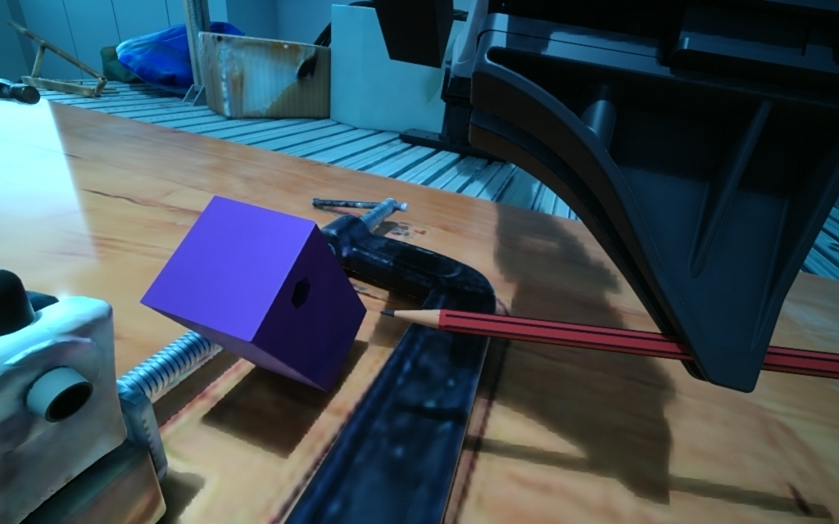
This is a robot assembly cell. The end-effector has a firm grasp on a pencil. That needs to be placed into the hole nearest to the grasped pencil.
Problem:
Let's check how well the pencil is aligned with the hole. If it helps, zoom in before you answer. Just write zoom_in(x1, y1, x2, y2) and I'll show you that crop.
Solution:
zoom_in(250, 210, 500, 460)
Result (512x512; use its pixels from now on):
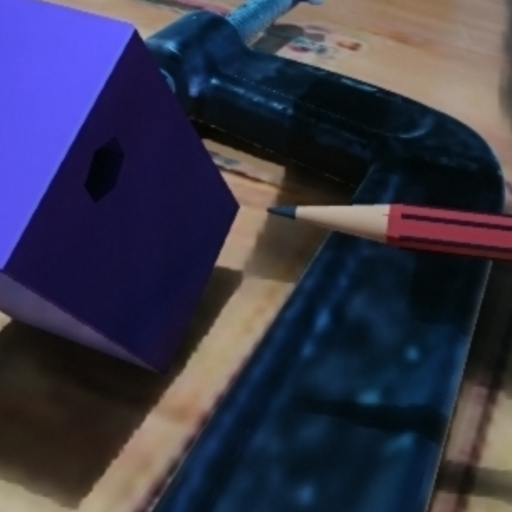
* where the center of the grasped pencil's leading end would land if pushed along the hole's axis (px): (117, 163)
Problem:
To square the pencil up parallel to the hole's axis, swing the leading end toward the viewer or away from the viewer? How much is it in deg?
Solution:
away, 6 degrees
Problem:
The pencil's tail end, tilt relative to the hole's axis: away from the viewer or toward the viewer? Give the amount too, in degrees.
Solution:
away, 6 degrees
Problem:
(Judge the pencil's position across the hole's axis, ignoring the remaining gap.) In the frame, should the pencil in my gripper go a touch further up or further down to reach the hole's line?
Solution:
down
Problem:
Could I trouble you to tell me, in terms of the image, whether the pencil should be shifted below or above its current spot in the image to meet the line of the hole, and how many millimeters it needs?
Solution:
Below, 1.5 mm
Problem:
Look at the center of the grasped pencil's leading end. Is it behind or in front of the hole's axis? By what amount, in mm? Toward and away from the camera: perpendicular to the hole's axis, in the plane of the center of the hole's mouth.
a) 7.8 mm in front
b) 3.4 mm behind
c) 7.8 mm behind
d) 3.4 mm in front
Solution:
b
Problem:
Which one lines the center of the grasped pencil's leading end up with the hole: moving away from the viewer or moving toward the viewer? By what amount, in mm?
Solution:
toward, 3.4 mm
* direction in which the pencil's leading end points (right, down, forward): [-0.99, -0.10, 0.12]
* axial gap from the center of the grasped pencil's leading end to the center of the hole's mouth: 27.9 mm
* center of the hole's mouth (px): (105, 169)
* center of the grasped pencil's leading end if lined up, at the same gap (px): (257, 217)
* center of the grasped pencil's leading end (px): (266, 209)
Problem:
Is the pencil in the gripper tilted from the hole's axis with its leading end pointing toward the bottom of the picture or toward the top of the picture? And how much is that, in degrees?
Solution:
down, 10 degrees
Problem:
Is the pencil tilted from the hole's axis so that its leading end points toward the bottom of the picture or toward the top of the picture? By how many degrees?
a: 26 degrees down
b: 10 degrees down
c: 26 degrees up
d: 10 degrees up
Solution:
b
